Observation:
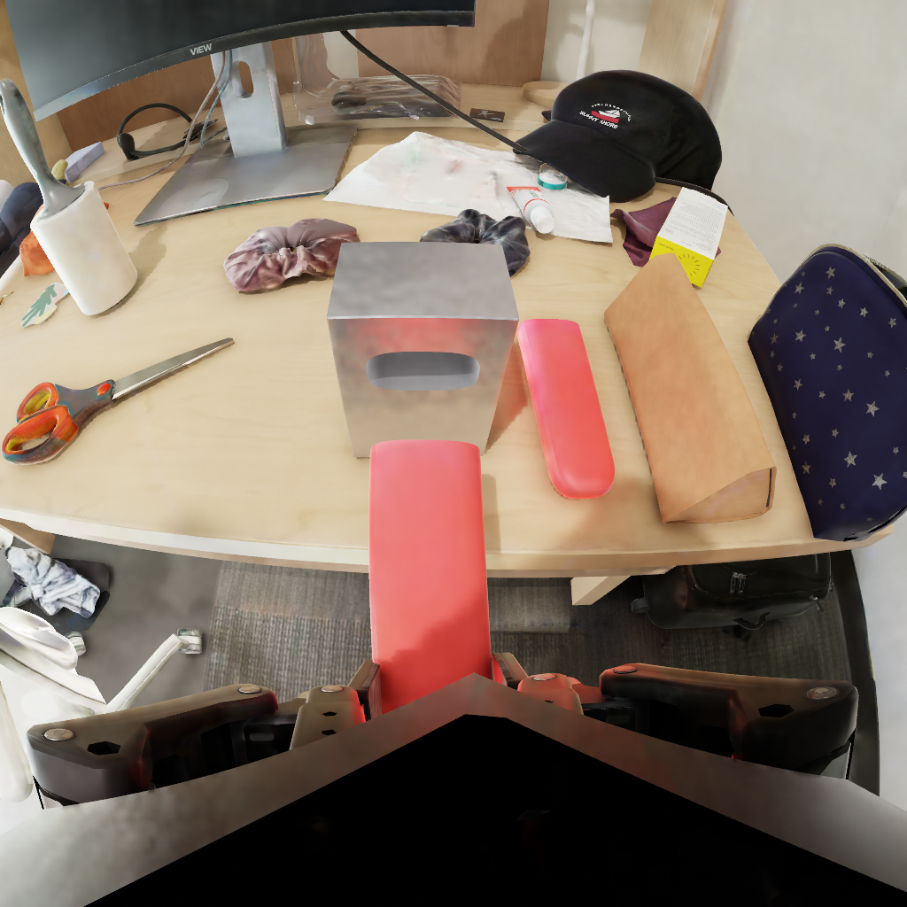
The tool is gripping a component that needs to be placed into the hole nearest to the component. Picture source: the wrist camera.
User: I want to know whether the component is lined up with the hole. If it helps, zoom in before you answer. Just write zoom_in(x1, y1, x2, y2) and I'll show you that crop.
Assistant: zoom_in(220, 300, 670, 750)
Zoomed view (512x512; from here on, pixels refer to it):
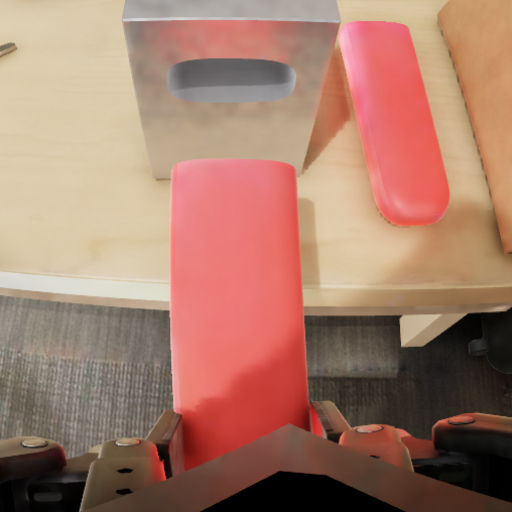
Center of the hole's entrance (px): (231, 81)
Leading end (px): (234, 175)
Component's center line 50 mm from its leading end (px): (238, 317)
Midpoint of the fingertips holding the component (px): (250, 442)
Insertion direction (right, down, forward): [-0.06, -0.86, 0.50]
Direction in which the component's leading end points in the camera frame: [-0.05, -0.84, 0.54]
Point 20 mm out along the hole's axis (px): (232, 126)
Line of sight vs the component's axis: 57.5 deg
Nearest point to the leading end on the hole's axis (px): (233, 159)
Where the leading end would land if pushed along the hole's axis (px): (231, 98)
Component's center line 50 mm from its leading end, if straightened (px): (239, 319)

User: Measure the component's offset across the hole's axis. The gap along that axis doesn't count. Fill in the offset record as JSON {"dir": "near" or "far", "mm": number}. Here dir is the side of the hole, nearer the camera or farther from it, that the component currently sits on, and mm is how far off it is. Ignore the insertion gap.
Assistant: {"dir": "far", "mm": 9.8}

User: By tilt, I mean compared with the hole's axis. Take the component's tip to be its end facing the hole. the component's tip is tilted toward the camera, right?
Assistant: no

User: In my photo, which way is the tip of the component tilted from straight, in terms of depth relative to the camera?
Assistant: Away from the camera
